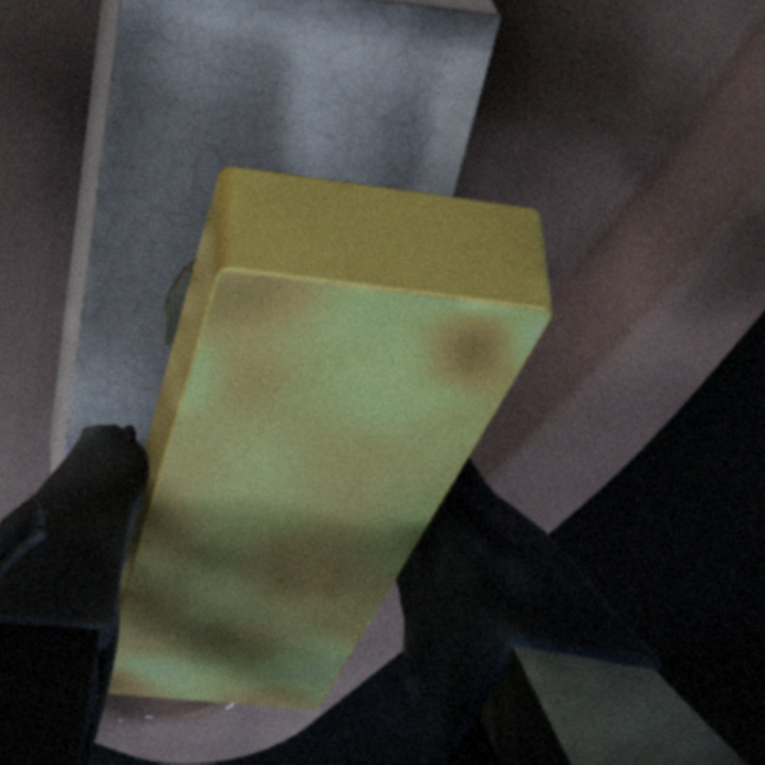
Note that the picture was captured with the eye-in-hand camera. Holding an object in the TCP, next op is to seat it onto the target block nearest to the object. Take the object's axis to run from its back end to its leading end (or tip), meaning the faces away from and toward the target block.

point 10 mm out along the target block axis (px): x=268, y=382

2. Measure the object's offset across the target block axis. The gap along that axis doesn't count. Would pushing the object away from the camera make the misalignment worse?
Yes

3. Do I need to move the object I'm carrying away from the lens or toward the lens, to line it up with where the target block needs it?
I need to move it toward the lens.
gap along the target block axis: 17.7 mm
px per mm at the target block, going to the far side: 8.2
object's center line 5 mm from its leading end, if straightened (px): x=286, y=483

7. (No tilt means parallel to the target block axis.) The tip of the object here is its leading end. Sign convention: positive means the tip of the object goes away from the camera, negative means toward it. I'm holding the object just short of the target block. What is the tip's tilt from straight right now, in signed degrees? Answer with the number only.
-18.8

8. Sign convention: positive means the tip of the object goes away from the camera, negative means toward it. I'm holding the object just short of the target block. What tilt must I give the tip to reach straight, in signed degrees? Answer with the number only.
18.8
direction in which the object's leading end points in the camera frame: [0.00, -0.82, 0.57]
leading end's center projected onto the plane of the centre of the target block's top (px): x=259, y=339
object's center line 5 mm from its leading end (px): x=279, y=496
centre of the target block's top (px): x=257, y=323
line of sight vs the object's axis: 58.6°
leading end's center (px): x=279, y=448
